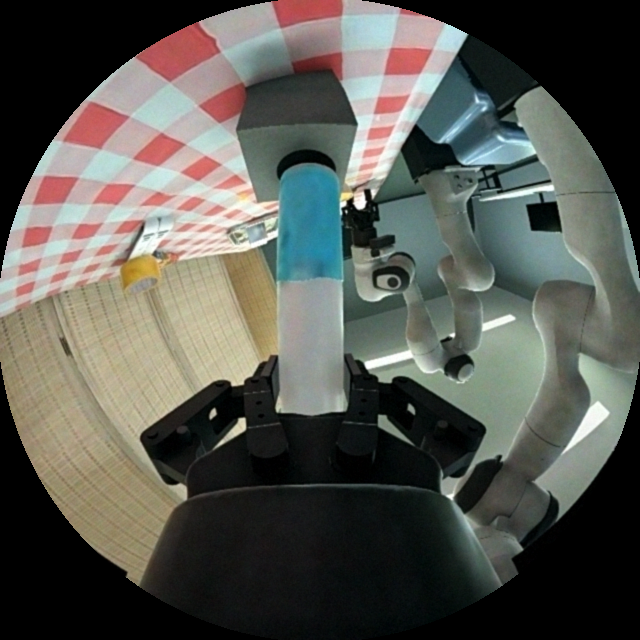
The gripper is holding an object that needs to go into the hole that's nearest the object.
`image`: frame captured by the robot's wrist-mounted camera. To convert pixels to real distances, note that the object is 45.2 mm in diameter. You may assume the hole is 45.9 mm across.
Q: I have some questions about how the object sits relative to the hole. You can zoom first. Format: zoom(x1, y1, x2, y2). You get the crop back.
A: zoom(180, 90, 460, 370)
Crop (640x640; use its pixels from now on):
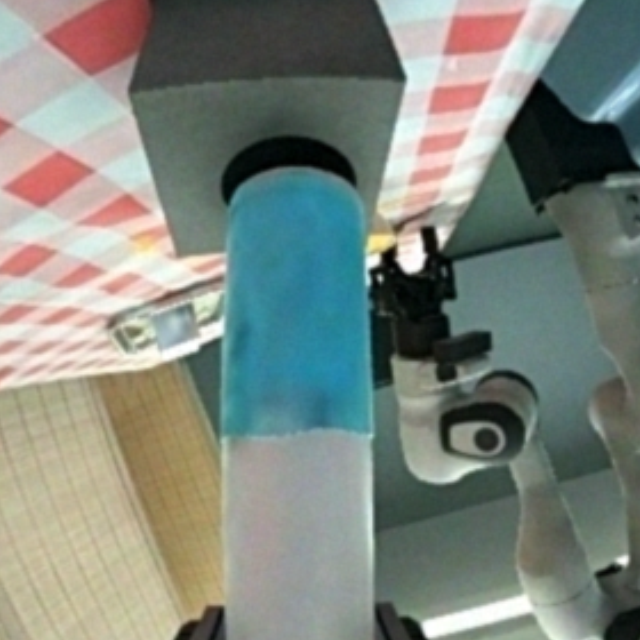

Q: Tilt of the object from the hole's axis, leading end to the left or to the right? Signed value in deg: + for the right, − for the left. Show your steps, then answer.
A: Leading end at [295, 201]
50 mm back along its center line: [295, 330]
If it were straight, that would be at [304, 321]
The difference has a component of 9.6 px to the left
At about 3.3 px/mm, that's 9.6 / 3.3 = 2.9 mm
Its tail end leans asin(2.9 / 50) = 3° that way, so its leading end points to the right
Answer: 3

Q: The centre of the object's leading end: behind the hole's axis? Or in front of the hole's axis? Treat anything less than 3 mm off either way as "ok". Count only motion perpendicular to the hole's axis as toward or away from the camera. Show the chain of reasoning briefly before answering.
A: Leading end at [295, 201], hole at [288, 185]
Gap along the axis ≈ 3.5 mm
Pushed straight in, it lands at [295, 195]
Its miss has a component of 9.9 px away from the viewer
Scale that way ≈ 1.93 px/mm
Offset = 9.9 / 1.93 = 5.1 mm
Answer: behind

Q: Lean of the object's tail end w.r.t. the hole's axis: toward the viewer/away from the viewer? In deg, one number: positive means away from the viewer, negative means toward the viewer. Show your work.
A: If it were straight, the object would be seen about 47° from end-on
It's seen about 54° from end-on
Its tail end leans 54 - 47 = 7° away from the viewer, so its leading end points toward the viewer
Answer: 7

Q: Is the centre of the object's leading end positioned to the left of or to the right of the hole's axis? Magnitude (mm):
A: right, 2.1 mm
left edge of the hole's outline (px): [219, 192]
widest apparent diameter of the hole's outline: 136 px
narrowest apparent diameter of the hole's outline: 90 px
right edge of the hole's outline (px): [357, 182]
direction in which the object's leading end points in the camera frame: [-0.02, -1.00, 0.00]
